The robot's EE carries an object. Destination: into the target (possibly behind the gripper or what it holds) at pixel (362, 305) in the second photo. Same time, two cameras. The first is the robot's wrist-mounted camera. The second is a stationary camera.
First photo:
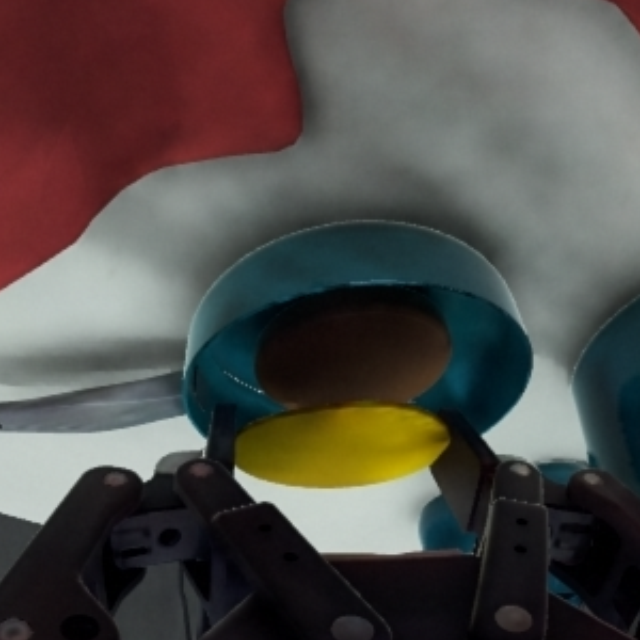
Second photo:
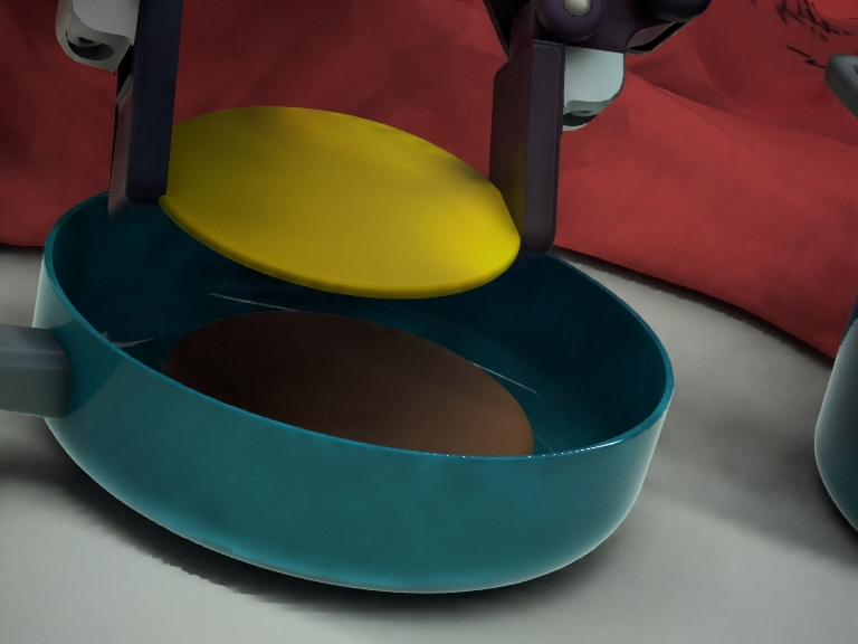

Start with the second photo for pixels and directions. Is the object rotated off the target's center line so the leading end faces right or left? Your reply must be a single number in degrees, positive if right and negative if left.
-1
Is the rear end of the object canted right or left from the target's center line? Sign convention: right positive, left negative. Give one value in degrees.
1
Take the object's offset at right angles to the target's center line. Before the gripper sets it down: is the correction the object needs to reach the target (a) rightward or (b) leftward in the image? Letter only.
a
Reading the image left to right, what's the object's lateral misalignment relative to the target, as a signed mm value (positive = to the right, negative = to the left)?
-9 mm
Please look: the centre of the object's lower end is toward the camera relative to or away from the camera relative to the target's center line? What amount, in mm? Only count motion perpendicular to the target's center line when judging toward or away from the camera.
Away, 1 mm
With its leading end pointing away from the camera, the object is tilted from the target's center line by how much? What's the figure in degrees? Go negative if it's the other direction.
5
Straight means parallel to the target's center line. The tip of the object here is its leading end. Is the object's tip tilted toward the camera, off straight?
No.
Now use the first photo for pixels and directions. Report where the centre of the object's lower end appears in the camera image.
(339, 447)
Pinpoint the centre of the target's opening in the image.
(359, 402)
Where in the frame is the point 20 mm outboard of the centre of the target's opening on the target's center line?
(365, 459)
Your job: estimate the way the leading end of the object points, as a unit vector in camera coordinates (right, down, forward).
[0.04, -0.83, 0.55]
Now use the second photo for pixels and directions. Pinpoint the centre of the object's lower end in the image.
(334, 202)
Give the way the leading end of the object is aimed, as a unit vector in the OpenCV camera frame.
[-0.23, 0.85, 0.47]
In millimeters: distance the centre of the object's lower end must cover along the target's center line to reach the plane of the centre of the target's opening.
17 mm
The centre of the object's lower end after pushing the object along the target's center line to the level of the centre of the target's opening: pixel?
(313, 292)
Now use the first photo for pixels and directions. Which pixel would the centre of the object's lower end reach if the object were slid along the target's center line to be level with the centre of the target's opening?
(335, 397)
